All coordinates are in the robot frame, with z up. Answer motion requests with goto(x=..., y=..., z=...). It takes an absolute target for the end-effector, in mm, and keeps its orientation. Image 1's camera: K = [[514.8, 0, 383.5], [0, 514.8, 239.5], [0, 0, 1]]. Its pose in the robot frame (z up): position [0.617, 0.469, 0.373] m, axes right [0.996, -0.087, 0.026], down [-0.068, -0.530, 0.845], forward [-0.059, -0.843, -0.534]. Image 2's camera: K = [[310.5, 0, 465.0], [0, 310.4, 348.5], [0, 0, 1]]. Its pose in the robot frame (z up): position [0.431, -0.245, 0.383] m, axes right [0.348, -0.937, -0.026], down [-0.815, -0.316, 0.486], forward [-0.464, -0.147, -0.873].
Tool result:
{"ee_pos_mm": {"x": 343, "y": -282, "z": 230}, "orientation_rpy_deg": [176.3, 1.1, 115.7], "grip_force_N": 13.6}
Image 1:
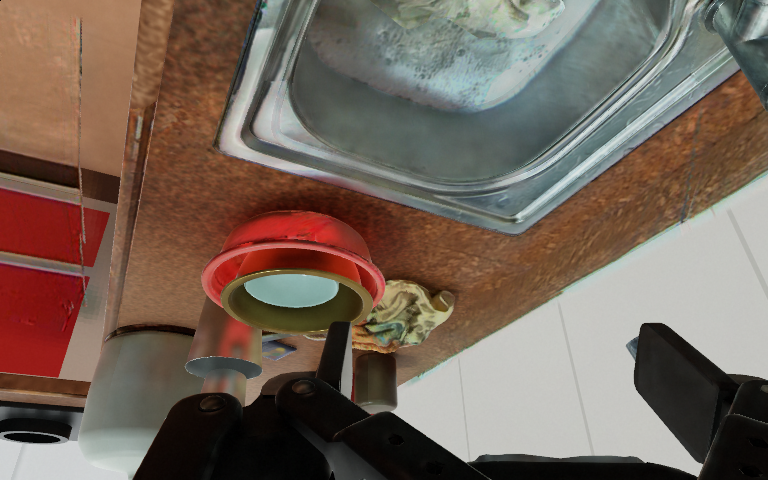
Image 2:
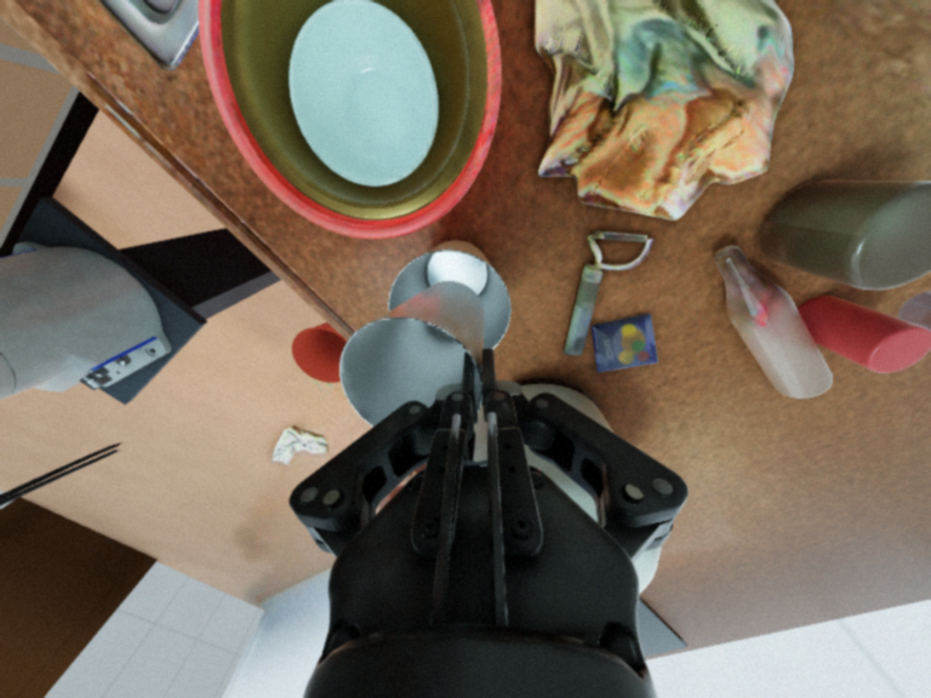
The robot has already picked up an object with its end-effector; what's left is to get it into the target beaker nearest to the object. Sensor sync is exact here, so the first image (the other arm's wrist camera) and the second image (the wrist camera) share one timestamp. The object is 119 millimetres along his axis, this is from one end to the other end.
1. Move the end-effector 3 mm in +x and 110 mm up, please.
goto(x=346, y=-282, z=340)
